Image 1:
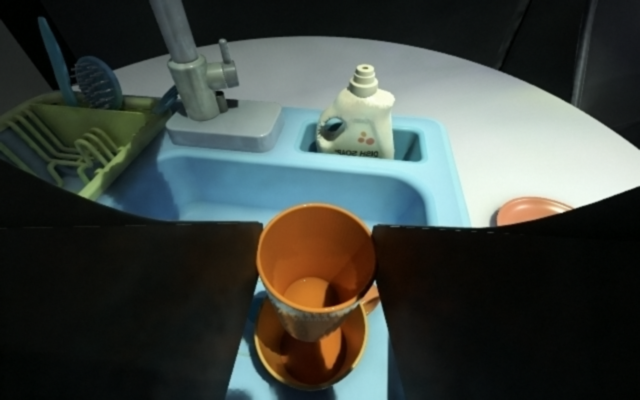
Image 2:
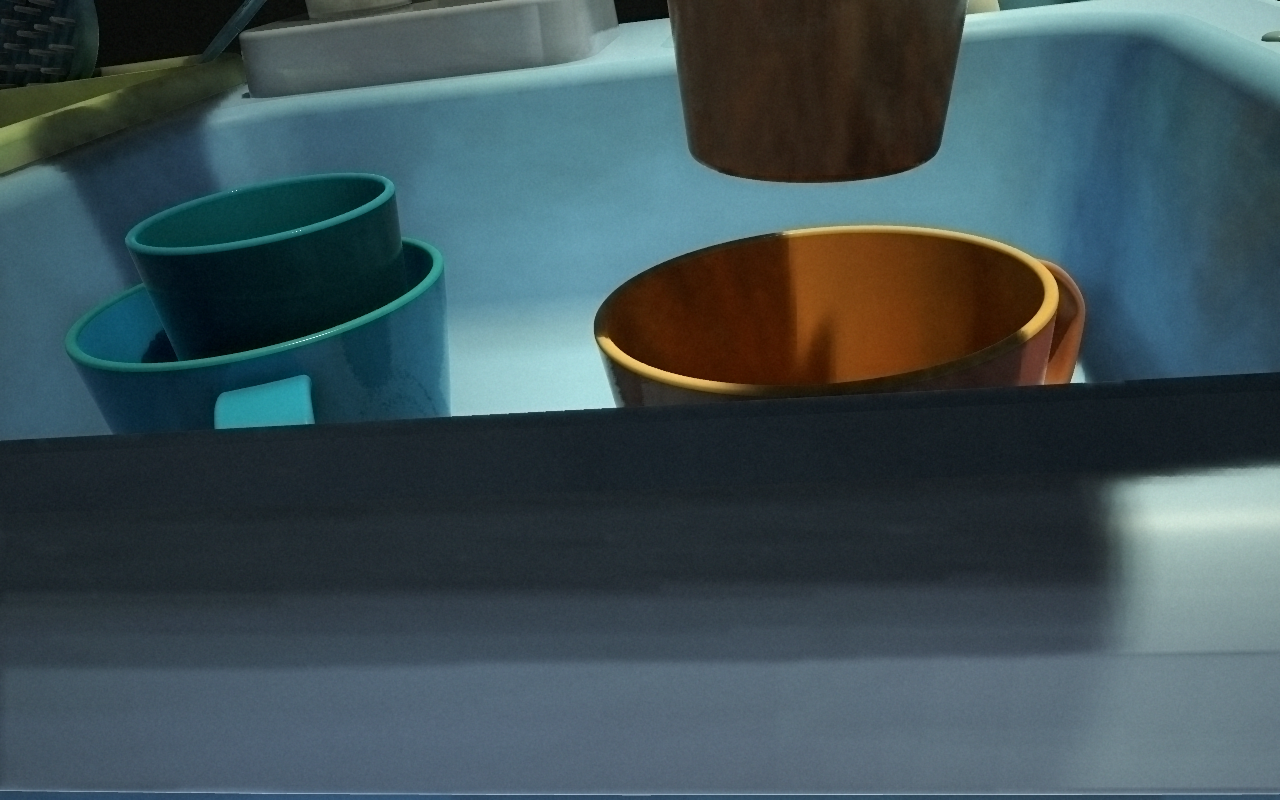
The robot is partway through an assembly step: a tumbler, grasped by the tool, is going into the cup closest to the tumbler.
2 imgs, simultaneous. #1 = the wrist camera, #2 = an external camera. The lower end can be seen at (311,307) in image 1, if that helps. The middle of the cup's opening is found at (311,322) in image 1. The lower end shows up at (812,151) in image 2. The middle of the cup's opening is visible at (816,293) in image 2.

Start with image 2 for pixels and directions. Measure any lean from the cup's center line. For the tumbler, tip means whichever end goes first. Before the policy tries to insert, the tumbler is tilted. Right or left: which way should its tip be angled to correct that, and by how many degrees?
Right, 4.9 degrees
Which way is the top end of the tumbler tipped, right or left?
It's tipped right.
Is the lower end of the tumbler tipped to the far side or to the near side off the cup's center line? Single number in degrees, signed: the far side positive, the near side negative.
1.0
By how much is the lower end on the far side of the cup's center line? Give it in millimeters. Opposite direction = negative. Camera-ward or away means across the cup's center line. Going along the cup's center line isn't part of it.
0.5
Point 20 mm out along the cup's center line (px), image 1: (309,307)
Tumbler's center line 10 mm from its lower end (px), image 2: (814,67)
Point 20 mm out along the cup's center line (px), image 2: (806,138)
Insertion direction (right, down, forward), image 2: [0.13, 0.90, 0.42]
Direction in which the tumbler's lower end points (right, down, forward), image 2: [0.05, 0.89, 0.45]
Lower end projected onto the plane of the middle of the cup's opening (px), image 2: (821,291)
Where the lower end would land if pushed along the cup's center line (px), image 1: (312,321)
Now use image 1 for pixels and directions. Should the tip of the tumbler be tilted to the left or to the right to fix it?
The tip should be tilted to the right.
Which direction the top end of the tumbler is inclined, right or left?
It is inclined to the right.
